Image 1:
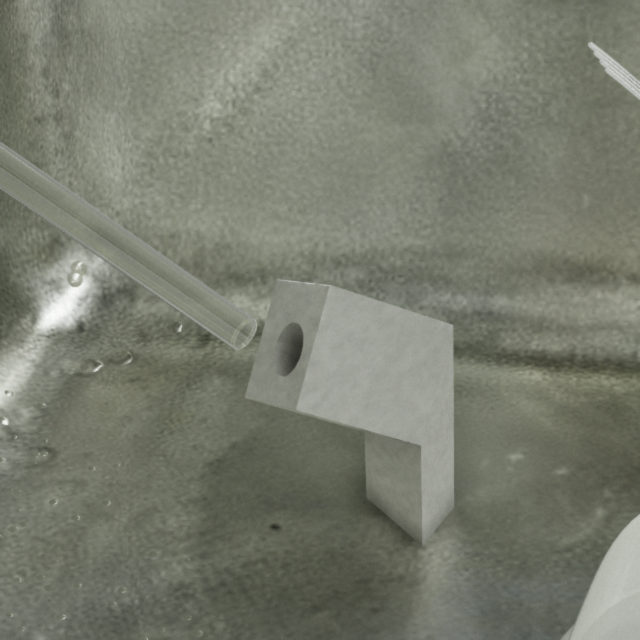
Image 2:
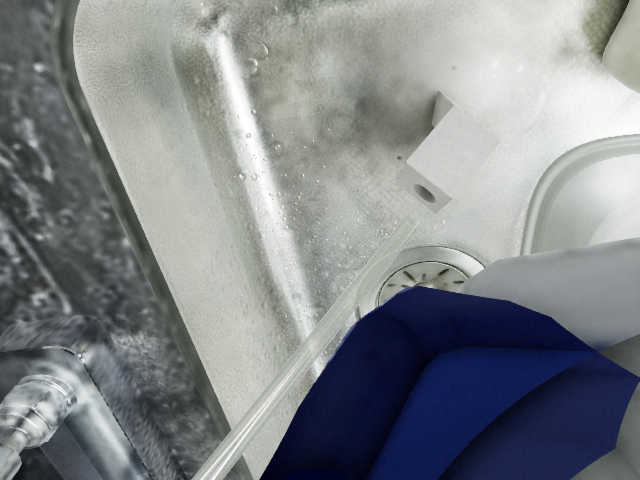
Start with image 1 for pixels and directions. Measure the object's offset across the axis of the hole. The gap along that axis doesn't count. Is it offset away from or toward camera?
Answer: Toward
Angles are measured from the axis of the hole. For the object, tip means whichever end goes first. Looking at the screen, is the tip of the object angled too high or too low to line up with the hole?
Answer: Too low
